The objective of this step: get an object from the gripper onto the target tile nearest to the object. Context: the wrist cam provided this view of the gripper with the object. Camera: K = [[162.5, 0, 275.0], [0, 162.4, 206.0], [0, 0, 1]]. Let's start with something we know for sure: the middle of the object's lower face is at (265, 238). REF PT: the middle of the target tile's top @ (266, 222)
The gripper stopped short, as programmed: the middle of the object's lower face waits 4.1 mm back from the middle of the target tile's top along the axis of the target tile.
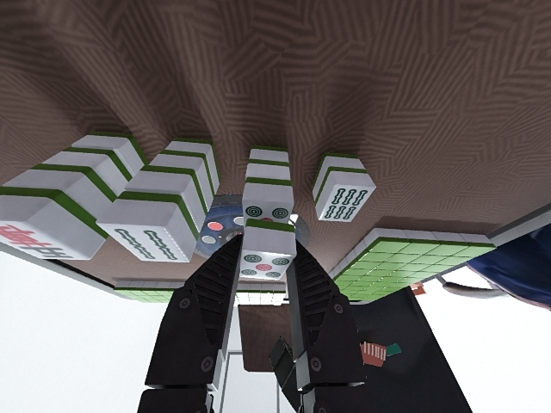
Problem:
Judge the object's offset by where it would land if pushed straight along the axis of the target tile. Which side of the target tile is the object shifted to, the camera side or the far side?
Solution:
The far side, 16.1 mm.

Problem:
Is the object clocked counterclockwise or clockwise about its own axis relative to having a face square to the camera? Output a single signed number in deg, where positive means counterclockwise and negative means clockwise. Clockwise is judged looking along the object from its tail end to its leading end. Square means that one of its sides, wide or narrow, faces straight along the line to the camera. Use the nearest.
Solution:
-8.3

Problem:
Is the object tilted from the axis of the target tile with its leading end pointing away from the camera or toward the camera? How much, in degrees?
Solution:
away, 0.8°

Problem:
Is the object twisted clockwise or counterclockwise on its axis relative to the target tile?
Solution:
clockwise

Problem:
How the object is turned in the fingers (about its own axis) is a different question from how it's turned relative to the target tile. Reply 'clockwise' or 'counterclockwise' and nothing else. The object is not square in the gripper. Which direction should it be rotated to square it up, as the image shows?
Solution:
counterclockwise

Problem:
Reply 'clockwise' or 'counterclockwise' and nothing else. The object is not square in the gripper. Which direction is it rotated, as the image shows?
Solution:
clockwise
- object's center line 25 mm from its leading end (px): (263, 267)
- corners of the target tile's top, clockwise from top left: (241, 199), (294, 202), (284, 240), (244, 238)
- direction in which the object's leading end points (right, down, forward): [0.01, -0.73, 0.68]
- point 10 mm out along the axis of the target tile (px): (265, 233)
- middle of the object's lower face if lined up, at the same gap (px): (266, 227)
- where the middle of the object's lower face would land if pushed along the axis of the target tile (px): (265, 233)
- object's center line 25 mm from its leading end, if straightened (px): (264, 267)
